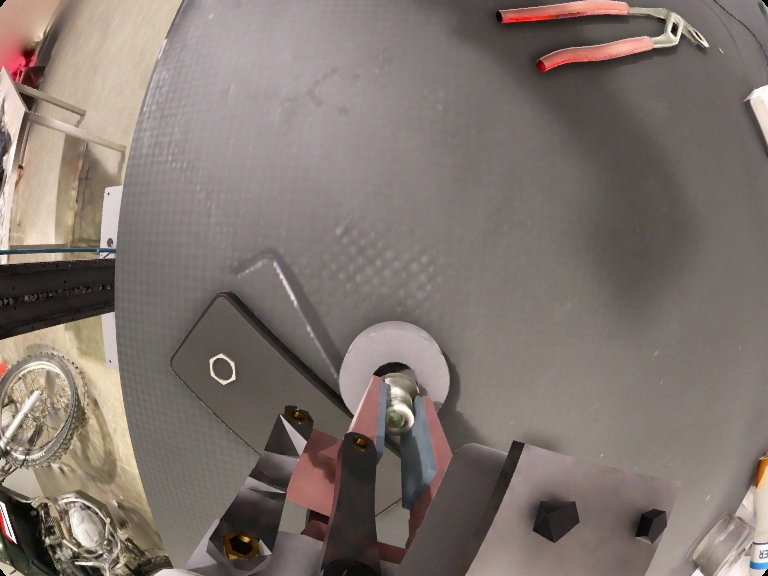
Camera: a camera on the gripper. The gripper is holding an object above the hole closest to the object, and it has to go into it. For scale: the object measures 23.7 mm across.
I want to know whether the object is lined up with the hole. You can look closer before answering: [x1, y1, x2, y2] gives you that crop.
[350, 320, 450, 420]
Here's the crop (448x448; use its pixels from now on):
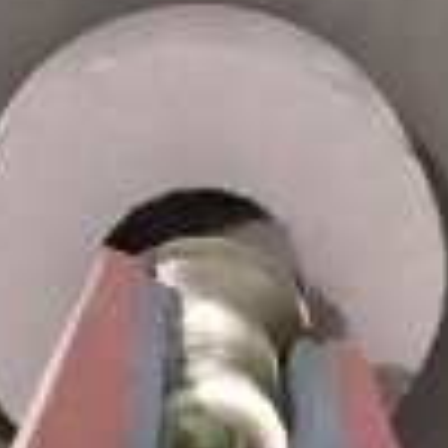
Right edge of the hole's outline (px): (306, 282)
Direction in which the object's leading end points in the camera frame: [0.03, -0.10, 0.99]
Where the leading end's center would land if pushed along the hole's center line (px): (202, 303)
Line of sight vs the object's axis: 24.6°
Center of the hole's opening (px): (199, 286)
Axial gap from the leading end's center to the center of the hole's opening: 8.9 mm
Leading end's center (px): (203, 333)
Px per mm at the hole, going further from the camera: 7.7
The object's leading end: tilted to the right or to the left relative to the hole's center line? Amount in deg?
Right, 0.3°
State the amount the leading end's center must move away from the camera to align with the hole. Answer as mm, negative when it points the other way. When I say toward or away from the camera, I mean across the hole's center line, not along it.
-2.2
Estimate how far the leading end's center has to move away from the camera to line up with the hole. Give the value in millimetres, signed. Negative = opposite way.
-2.2
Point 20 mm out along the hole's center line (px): (201, 357)
